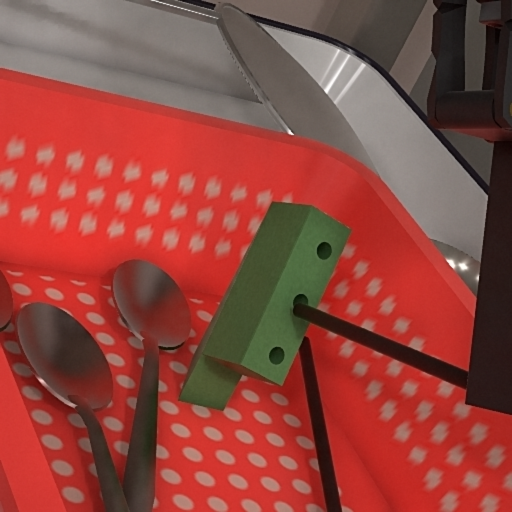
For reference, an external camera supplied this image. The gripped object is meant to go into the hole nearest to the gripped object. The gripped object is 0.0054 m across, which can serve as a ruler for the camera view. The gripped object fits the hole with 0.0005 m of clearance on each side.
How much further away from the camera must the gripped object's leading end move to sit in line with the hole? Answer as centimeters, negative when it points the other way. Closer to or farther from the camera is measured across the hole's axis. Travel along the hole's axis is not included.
0.19
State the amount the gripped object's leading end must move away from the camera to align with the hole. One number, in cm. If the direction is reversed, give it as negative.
0.19
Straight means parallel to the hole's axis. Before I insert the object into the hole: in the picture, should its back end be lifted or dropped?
Lifted
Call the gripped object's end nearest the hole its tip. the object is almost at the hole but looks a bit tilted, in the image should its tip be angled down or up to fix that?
its tip should be angled down.
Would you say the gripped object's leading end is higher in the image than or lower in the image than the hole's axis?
Lower
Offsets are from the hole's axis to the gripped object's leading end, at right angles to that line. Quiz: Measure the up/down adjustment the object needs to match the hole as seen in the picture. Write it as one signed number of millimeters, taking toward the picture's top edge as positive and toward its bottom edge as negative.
+2.5 mm
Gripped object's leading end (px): [299, 309]
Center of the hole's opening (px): [300, 302]
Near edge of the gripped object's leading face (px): [292, 308]
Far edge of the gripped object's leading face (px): [305, 311]
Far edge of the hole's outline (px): [308, 304]
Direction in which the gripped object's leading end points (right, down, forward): [-0.49, -0.19, 0.85]
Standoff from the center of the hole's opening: 0.28 cm
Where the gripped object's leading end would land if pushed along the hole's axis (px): [294, 308]
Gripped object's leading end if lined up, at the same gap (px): [305, 303]
